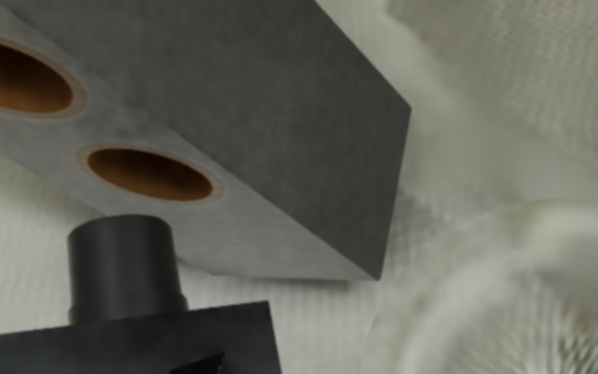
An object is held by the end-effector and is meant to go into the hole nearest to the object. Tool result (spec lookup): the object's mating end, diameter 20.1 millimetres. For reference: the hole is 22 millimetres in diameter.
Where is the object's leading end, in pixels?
(118, 229)

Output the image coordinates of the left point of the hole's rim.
(87, 159)

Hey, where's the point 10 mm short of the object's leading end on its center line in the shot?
(125, 289)

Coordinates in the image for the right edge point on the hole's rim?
(211, 192)

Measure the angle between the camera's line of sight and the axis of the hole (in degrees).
71 degrees

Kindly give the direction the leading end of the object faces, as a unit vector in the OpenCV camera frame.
[-0.12, -0.96, 0.25]

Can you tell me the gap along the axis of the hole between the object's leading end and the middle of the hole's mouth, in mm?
12 mm

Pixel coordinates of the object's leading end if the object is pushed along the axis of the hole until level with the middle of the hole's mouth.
(135, 164)

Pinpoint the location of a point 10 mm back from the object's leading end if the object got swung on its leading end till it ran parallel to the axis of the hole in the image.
(103, 288)

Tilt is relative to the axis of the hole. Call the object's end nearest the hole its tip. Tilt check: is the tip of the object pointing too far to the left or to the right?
left

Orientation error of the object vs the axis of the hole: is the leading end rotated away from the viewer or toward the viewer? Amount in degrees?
away, 2 degrees

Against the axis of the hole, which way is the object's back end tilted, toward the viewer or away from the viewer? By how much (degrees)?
toward, 2 degrees

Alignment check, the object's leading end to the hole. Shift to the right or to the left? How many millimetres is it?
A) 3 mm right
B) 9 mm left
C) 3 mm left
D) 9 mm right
A

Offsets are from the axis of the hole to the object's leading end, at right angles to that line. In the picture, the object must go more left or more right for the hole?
More right

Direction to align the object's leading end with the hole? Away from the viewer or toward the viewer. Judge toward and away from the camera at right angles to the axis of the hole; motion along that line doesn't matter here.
away

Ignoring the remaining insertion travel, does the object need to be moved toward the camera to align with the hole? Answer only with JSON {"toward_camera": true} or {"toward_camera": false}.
{"toward_camera": false}
